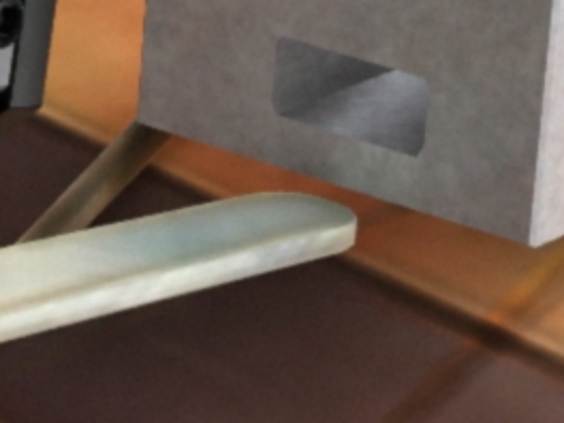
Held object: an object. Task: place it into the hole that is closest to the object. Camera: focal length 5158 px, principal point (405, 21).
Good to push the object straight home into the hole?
No. Tilt the object's back end 6 degrees toward the bottom of the picture and 2 degrees toward the viewer, pivoting on its leading end. Shift the object 11.4 mm toward the top of the picture and 7.8 mm toward the viewer. Then guide it straight in.

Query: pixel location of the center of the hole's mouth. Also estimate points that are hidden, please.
(349, 96)

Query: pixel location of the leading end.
(332, 214)

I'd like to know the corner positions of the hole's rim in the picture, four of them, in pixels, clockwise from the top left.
(277, 34), (430, 79), (422, 159), (270, 112)

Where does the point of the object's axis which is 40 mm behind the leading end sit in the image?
(90, 273)

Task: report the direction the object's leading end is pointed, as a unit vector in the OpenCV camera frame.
[0.62, -0.13, 0.77]

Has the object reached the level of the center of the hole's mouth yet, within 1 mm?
yes

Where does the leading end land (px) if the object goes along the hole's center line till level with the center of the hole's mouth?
(335, 212)

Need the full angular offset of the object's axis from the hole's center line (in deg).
6 degrees
